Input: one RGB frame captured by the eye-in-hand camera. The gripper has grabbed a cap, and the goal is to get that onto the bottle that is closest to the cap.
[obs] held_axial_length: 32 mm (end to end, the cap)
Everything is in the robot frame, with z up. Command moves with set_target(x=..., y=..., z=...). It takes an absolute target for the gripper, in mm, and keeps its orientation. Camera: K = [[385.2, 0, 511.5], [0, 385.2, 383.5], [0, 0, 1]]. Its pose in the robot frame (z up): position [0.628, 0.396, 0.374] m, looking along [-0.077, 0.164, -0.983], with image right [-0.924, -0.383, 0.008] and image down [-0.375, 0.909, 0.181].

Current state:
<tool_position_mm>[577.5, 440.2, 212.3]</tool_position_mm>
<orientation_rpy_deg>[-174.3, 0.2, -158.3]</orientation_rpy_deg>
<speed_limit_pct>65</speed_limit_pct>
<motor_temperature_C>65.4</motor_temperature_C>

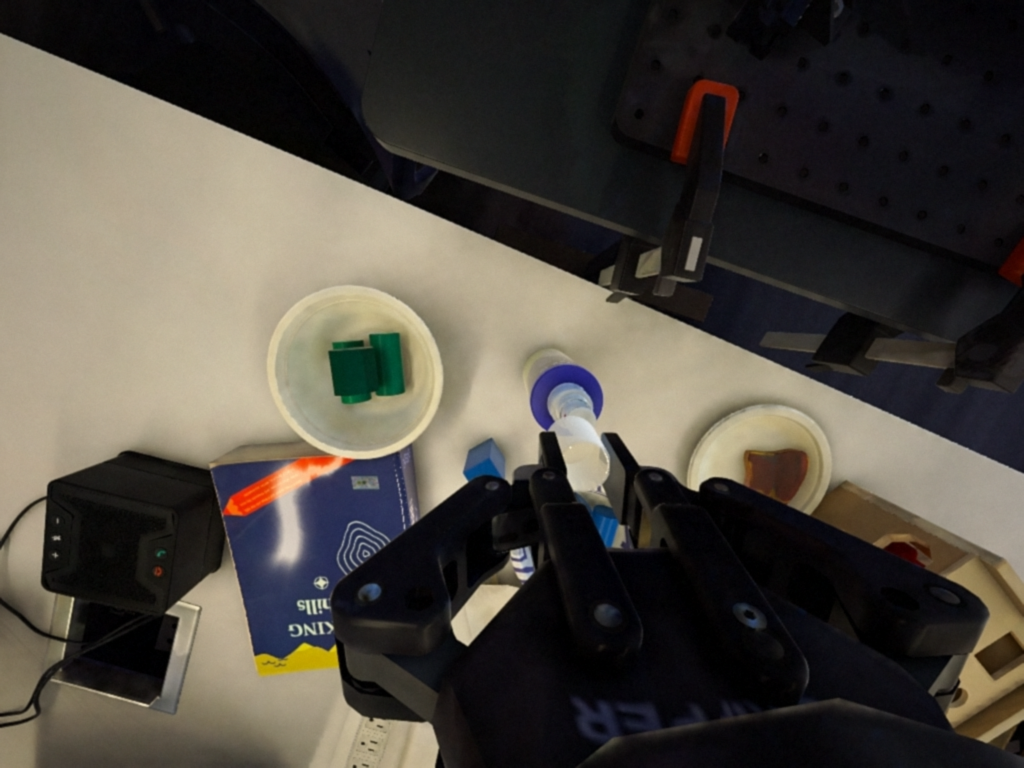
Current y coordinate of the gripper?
440.2

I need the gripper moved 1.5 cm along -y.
set_target(x=577.5, y=425.2, z=212.3)
